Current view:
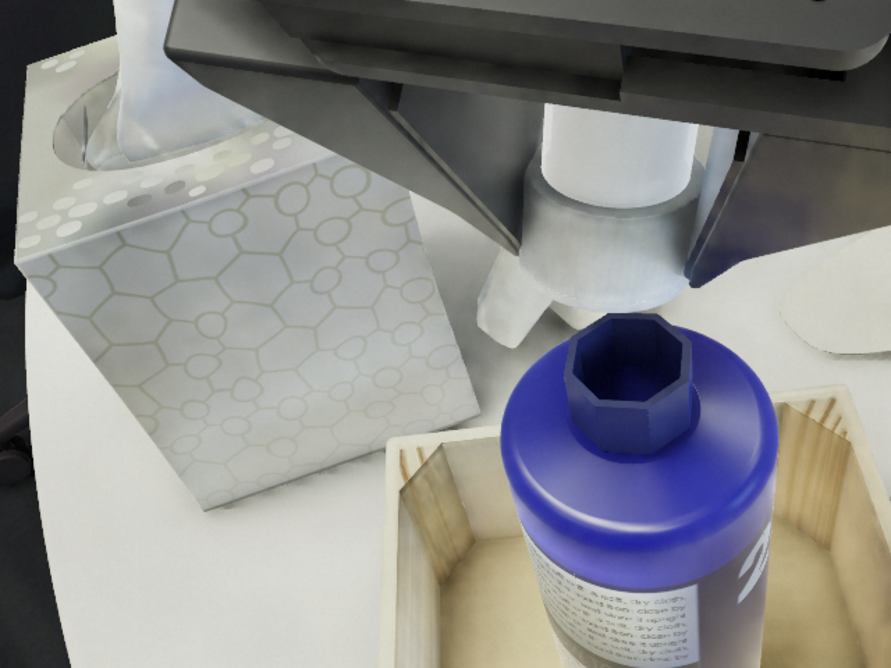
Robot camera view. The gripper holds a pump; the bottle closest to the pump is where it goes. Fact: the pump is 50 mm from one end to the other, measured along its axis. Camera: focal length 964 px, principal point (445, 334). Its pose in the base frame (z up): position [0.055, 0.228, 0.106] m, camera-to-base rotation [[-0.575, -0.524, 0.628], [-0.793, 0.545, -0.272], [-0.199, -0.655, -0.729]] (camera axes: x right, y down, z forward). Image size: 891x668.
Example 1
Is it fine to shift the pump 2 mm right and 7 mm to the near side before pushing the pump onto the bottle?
No. Tilt the pump's upper end 10° left and 9° to the near side, pivoting on its leading end. Then make that move, and guide it straight on.
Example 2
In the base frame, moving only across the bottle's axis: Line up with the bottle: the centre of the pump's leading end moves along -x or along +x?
-x
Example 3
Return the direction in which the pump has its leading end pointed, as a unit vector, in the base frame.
[-0.01, 0.23, -0.97]
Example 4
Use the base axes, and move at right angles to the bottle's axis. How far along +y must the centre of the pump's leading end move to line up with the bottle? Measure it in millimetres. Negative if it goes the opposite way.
+3
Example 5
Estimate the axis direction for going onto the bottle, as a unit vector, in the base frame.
[0.00, 0.00, -1.00]
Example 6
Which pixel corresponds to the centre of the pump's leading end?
(605, 260)
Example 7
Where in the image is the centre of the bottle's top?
(627, 358)
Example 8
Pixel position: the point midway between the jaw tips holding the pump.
(606, 233)
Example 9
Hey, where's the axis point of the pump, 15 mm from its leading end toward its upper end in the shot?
(613, 179)
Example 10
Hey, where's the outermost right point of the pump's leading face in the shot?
(692, 262)
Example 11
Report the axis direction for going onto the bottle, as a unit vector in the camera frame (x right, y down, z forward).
[0.20, 0.65, 0.73]
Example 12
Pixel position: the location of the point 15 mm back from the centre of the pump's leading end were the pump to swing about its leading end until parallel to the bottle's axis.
(597, 189)
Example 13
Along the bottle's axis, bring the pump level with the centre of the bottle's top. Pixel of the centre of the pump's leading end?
(612, 330)
